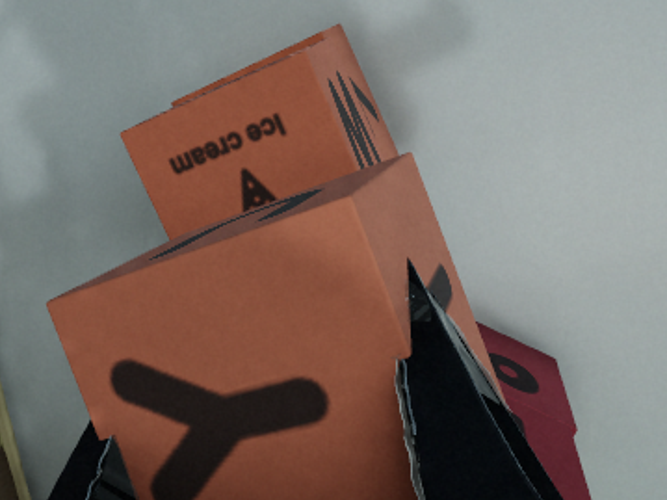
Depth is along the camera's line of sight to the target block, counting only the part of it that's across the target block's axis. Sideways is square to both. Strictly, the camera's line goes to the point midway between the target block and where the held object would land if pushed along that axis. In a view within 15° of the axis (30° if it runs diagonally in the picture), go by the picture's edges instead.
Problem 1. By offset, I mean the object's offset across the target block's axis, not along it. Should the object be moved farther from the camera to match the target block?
No
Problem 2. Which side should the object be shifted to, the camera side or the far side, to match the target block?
The camera side, 1.6 mm.
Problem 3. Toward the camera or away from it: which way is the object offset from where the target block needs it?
Away
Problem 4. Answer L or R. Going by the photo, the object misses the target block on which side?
R
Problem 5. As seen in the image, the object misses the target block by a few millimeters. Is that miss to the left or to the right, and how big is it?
To the right, 28.4 mm
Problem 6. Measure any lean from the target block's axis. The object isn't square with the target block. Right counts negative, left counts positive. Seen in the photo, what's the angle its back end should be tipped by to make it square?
-9°
